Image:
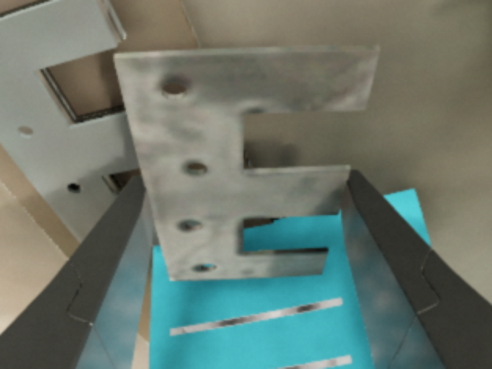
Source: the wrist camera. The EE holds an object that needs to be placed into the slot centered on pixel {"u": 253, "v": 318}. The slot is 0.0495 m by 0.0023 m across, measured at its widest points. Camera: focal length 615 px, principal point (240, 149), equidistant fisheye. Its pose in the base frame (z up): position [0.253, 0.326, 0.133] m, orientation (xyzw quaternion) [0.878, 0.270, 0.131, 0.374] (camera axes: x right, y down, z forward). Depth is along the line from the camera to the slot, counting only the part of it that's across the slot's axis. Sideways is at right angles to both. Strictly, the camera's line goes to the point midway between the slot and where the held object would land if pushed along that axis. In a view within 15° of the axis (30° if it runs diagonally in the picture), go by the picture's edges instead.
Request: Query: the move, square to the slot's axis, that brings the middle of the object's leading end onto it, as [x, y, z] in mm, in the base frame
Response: [-0.5, -0.7, 9.4]
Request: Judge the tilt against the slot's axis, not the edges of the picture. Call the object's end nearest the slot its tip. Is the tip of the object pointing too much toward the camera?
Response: No
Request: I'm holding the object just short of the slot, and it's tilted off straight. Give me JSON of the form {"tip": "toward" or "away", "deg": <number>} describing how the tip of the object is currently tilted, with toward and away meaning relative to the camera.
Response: {"tip": "away", "deg": 14}
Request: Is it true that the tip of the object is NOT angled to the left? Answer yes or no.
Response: no
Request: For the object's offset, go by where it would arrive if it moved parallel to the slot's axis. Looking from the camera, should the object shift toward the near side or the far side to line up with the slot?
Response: Near side
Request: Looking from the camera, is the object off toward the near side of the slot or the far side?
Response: Far side
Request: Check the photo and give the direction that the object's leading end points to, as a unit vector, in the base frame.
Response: [0.57, -0.81, -0.15]
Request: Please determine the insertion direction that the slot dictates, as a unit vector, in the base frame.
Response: [0.78, -0.63, 0.00]
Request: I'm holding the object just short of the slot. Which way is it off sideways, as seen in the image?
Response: Right.
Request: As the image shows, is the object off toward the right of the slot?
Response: Yes
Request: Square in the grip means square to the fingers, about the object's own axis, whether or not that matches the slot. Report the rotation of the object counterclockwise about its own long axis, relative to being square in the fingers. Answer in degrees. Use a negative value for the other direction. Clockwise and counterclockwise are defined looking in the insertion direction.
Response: 1
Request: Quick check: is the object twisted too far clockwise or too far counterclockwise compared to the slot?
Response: clockwise
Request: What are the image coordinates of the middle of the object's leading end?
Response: (246, 276)
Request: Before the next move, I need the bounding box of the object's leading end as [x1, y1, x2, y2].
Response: [170, 270, 321, 281]
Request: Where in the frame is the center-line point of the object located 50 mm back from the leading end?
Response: (246, 197)
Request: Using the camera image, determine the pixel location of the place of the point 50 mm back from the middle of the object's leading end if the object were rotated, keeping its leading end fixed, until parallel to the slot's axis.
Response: (193, 180)
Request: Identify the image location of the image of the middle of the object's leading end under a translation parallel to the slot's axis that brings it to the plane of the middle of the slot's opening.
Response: (255, 293)
